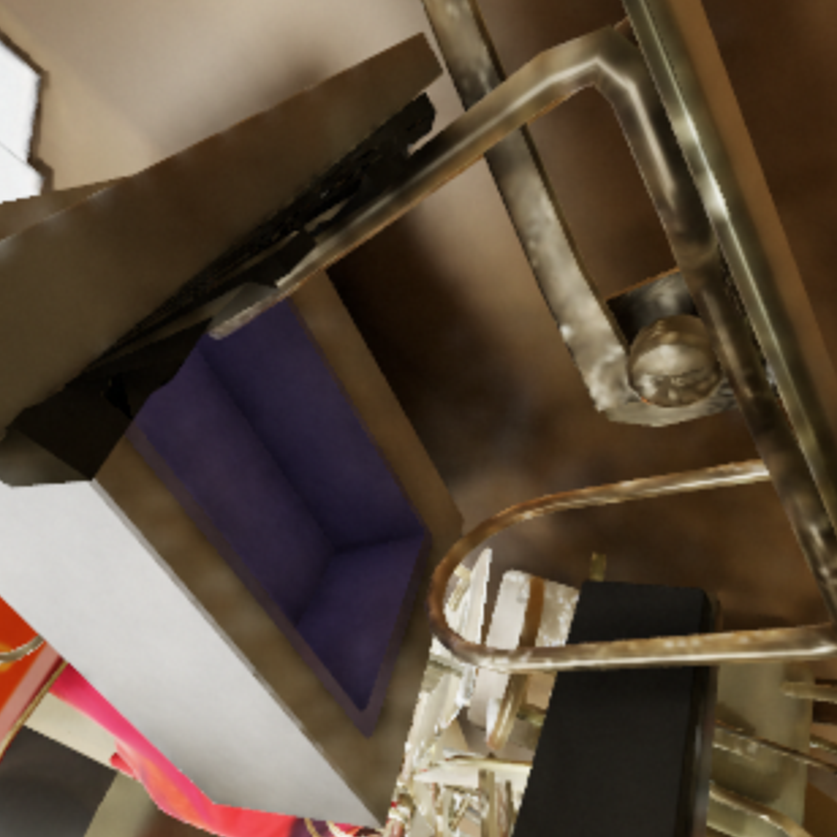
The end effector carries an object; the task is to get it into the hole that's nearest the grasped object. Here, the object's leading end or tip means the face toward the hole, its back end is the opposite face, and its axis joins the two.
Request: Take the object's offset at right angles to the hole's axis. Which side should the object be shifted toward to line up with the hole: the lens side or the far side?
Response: the lens side
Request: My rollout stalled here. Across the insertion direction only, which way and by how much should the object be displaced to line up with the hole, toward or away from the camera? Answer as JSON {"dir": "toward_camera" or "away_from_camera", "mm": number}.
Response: {"dir": "toward_camera", "mm": 11}
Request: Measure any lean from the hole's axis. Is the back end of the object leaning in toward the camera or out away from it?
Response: toward
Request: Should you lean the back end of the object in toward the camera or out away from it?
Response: away
